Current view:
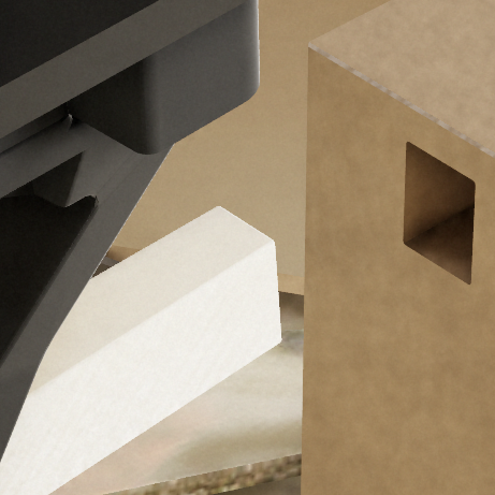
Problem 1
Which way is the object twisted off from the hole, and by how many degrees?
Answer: Counterclockwise, 3°
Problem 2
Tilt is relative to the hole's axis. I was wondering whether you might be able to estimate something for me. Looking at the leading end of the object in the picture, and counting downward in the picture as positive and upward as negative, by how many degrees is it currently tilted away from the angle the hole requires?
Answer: -2°
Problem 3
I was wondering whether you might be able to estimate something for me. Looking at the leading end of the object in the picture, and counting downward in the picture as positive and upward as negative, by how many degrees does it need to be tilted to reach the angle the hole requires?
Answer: +2°
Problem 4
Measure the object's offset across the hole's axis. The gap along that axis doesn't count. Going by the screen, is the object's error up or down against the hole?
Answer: The error is up on the screen.
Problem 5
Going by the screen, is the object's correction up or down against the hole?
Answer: The correction is down on the screen.
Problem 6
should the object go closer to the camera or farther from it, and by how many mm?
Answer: farther from the camera, 2.2 mm
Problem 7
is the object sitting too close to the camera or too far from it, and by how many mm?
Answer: too close to the camera, 2.2 mm
